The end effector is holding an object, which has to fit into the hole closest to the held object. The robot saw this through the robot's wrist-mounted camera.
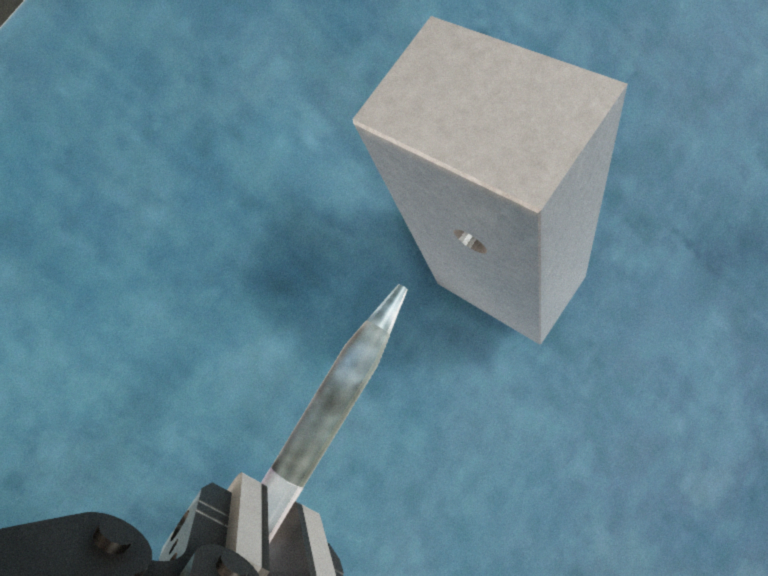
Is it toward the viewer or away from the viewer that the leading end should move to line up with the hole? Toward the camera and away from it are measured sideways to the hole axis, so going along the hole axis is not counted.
Away
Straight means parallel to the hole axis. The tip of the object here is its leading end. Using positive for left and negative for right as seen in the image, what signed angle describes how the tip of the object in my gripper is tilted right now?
4°
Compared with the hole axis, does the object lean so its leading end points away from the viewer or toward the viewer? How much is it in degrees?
4° away
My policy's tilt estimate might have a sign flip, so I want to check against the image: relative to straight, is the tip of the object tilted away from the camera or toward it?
The tip is tilted away from the camera.
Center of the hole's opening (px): (470, 241)
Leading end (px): (402, 287)
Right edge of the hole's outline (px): (486, 253)
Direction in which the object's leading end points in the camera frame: [0.51, -0.84, 0.19]
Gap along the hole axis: 21.1 mm
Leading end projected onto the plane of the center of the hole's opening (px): (448, 222)
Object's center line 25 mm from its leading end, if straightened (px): (346, 366)
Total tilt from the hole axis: 6°
